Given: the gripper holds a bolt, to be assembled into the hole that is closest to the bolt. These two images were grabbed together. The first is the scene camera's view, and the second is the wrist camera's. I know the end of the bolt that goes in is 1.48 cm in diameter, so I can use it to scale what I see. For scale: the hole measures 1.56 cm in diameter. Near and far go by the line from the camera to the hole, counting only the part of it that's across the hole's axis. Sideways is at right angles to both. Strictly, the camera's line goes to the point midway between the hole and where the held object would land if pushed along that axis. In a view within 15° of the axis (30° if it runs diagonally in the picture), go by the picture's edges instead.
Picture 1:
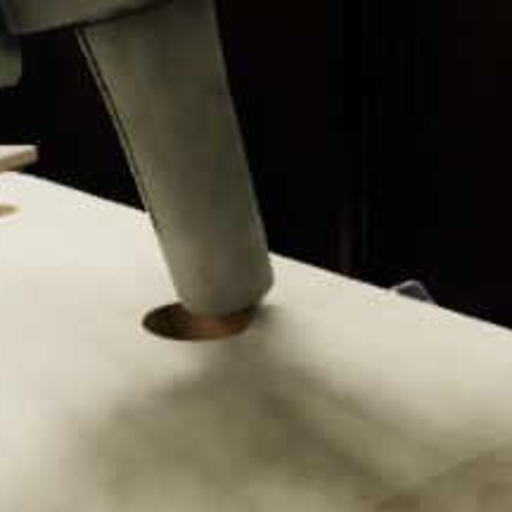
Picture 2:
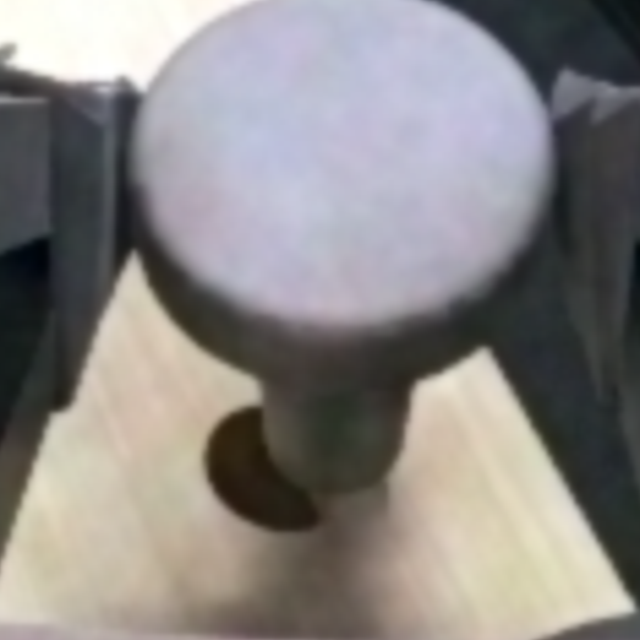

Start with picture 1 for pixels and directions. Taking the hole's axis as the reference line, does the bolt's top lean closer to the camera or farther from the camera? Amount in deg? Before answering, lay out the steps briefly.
If it were straight, the bolt would be seen about 71° from end-on
It's seen about 61° from end-on
Its top leans 71 - 61 = 10° closer to the camera, so its lower end points farther from the camera
Answer: 10 deg closer
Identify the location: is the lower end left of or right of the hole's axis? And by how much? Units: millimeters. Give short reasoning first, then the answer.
Lower end at [226, 288], hole at [196, 319]
Gap along the axis ≈ 3.3 mm
Pushed straight in, it lands at [227, 309]
Its miss has a component of 31.3 px right
Scale that way ≈ 6.89 px/mm
Offset = 31.3 / 6.89 = 4.5 mm
Answer: 4.5 mm right
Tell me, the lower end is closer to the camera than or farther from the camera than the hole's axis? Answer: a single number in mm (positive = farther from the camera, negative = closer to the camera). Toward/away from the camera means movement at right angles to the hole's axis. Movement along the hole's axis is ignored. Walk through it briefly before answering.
Picture 1: lower end at [226, 288], hole at [196, 319]
Picture 2: lower end at [335, 434], hole at [278, 466]
Let g be the gap along the axis, d the offset away from picture 1's camera, and s the offset to the right in picture 1
s ≈ 4.5 mm
In picture 1 it looks 4.5 mm out along the axis: 0.93 g + 0.37 d - 0.01 s = 4.5
In picture 2 it looks 5.7 mm out along the axis: 0.55 g + 0.82 d + 0.15 s = 5.7
Solving: g = 3.3 mm, d = 3.9 mm
Answer: 3.9
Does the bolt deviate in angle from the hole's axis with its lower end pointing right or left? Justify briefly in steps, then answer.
Lower end at [226, 288]
30 mm back along its center line: [169, 98]
If it were straight, that would be at [219, 83]
The difference has a component of 50.3 px left
At about 7.36 px/mm, that's 50.3 / 7.36 = 6.8 mm
Its top leans asin(6.8 / 30) = 13° that way, so its lower end points right
Answer: right
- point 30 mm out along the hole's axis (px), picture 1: [187, 111]
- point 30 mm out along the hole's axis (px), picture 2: [359, 305]
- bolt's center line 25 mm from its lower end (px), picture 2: [338, 323]
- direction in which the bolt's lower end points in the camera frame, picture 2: [0.02, 0.68, 0.74]
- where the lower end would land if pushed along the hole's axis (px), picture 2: [326, 449]
